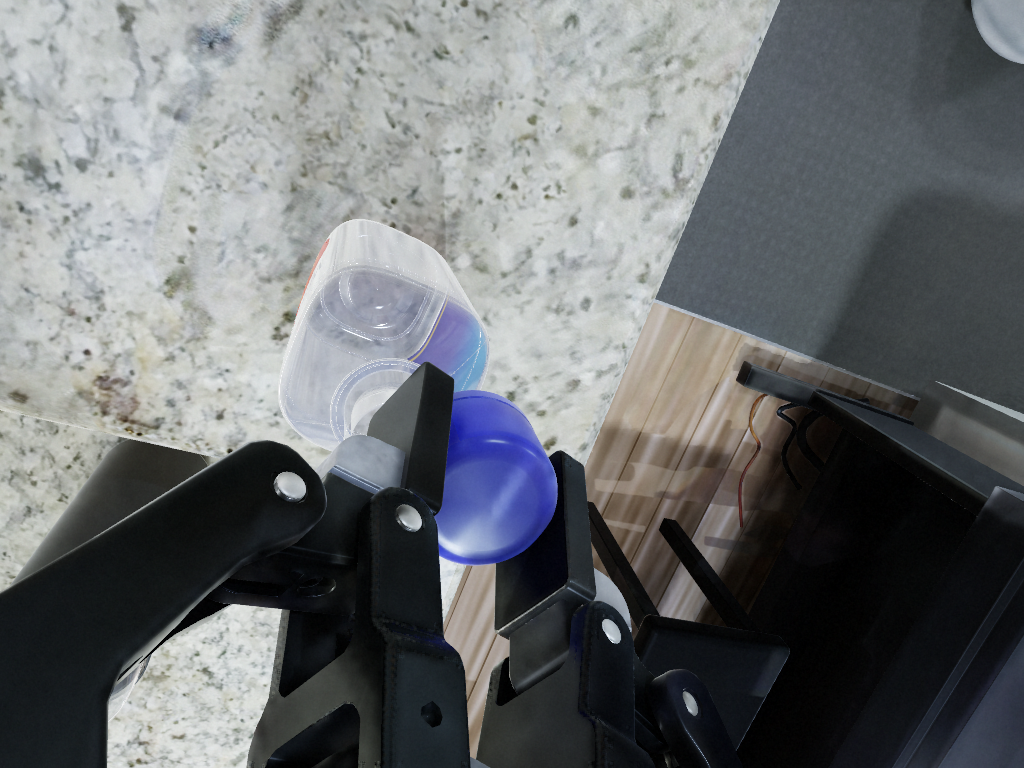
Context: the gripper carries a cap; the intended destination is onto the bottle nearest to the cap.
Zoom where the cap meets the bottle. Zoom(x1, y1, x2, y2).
zoom(230, 180, 630, 580)
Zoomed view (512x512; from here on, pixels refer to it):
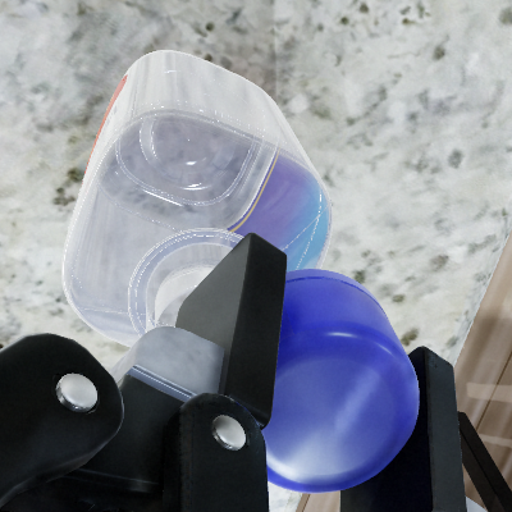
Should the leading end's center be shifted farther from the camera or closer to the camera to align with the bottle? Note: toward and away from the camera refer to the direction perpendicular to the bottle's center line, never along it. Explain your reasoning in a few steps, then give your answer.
Leading end at (305, 349), bottle at (209, 337)
Gap along the axis ≈ 24.8 mm
Pushed straight on, it lands at (287, 294)
Its miss has a component of 25.5 px closer to the camera
Scale that way ≈ 4.53 px/mm
Offset = 25.5 / 4.53 = 5.6 mm
Answer: farther
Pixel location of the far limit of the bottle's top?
(222, 391)
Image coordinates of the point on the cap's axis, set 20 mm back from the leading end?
(325, 406)
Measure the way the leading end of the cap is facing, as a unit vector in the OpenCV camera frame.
[-0.21, -0.35, 0.91]
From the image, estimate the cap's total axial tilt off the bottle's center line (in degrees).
1°
